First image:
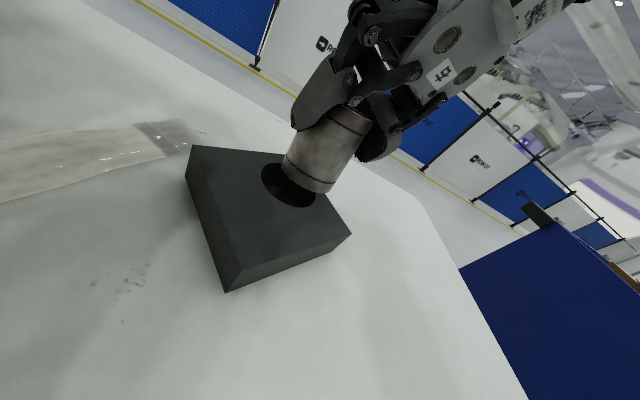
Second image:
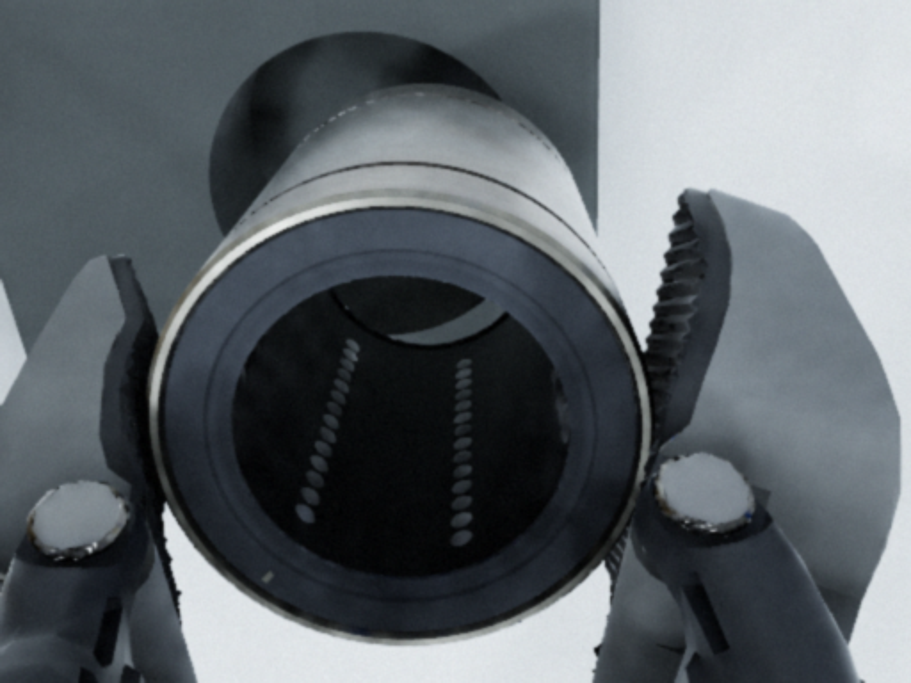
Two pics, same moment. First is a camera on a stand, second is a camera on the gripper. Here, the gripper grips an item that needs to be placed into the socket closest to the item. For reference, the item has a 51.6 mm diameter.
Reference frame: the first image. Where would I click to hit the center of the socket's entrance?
(290, 183)
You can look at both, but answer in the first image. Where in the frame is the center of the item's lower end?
(306, 176)
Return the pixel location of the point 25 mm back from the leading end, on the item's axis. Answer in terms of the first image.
(319, 153)
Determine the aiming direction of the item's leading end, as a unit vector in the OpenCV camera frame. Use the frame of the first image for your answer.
[-0.48, 0.76, 0.45]
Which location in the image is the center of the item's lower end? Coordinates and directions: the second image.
(427, 243)
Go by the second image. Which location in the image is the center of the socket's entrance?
(371, 196)
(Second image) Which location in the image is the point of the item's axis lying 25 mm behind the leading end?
(419, 294)
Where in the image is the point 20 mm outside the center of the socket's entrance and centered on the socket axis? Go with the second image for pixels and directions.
(355, 247)
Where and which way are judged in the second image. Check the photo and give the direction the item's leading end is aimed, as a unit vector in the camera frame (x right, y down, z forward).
[0.01, -0.37, 0.93]
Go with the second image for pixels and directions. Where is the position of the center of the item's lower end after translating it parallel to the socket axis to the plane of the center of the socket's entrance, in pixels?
(433, 209)
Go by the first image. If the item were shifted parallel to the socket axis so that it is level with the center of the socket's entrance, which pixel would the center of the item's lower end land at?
(299, 185)
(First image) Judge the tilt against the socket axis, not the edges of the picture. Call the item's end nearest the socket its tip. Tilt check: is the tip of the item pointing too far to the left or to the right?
right
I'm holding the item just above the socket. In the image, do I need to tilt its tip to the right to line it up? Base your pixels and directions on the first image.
No
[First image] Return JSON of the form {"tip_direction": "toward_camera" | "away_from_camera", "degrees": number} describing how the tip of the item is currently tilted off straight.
{"tip_direction": "toward_camera", "degrees": 8}
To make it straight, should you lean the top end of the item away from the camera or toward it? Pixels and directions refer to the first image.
toward
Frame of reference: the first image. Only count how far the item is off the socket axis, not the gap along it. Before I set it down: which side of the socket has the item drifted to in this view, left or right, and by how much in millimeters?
Right, 8.8 millimeters
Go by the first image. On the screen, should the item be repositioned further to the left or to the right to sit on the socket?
It should be repositioned further to the left.
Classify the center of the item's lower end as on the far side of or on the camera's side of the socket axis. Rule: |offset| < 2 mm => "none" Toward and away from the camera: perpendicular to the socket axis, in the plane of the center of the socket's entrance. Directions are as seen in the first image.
far side
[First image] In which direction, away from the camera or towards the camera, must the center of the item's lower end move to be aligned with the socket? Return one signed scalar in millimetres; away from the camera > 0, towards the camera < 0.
-6.6
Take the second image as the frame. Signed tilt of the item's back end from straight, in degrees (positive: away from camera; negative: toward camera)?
-10°
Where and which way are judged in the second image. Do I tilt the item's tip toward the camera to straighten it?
Yes.
